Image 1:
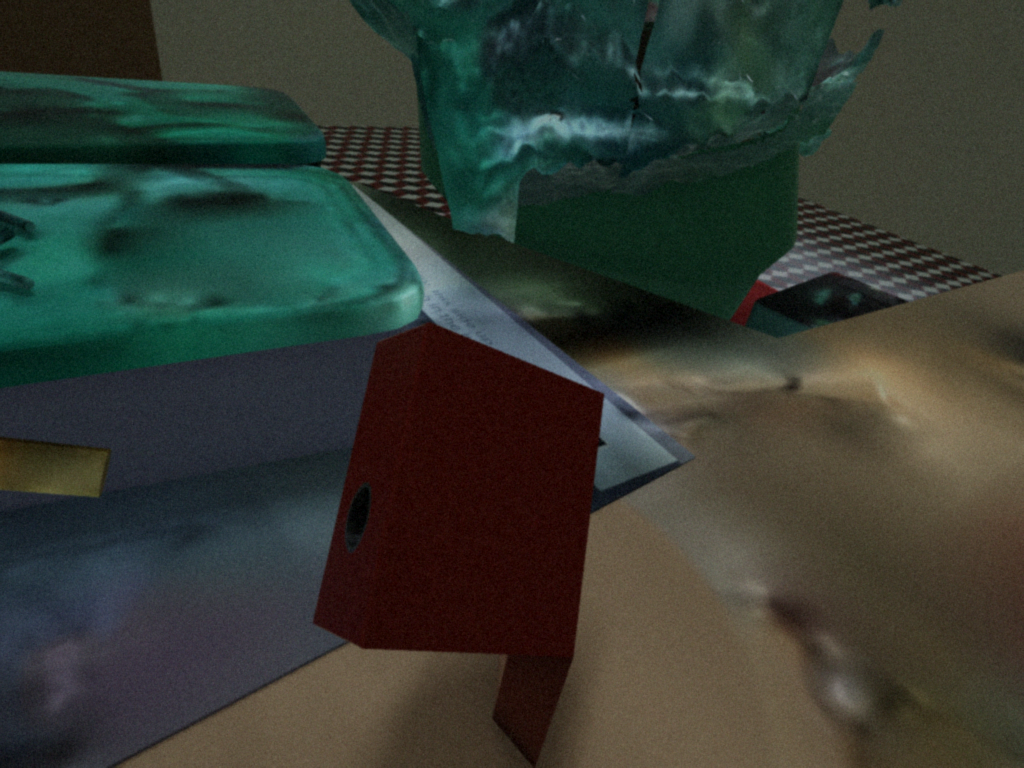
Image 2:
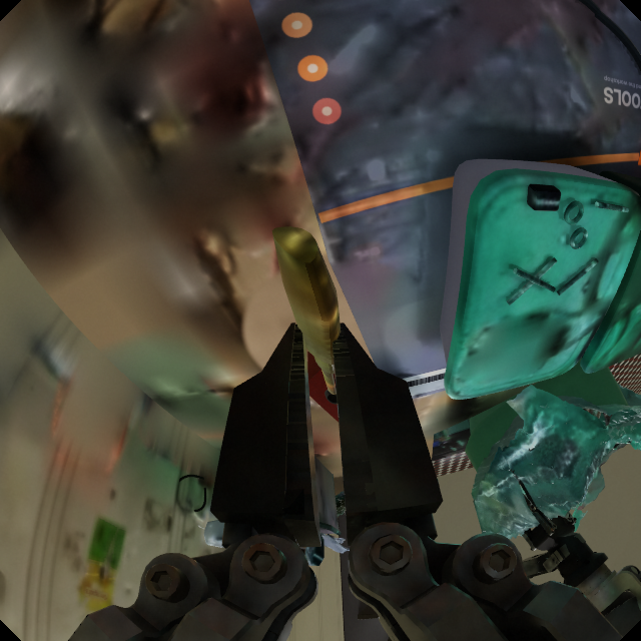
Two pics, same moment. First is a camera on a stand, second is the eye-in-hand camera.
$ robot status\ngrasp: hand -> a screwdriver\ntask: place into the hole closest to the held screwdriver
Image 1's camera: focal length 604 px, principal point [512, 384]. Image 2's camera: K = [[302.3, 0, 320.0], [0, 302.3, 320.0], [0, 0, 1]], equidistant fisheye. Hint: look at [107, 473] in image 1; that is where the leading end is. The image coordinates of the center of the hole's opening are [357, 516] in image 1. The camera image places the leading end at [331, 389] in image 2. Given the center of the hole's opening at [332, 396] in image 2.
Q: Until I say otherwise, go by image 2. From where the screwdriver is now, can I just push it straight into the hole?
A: No. Swing the screwdriver's rear end 6° down in the image, pivoting on its leading end. Then slide it straight in.
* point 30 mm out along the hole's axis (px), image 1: [163, 482]
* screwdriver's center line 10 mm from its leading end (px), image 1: [14, 463]
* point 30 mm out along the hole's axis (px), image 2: [331, 391]
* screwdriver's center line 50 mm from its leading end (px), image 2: [326, 363]
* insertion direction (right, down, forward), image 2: [0.06, 0.33, 0.94]
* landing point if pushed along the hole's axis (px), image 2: [332, 395]
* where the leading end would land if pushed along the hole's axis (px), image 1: [356, 517]
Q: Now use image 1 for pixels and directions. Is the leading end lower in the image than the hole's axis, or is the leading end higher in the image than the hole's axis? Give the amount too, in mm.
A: lower, 0.1 mm
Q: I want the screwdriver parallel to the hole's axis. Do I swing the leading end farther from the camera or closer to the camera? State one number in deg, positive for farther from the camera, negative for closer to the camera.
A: 3
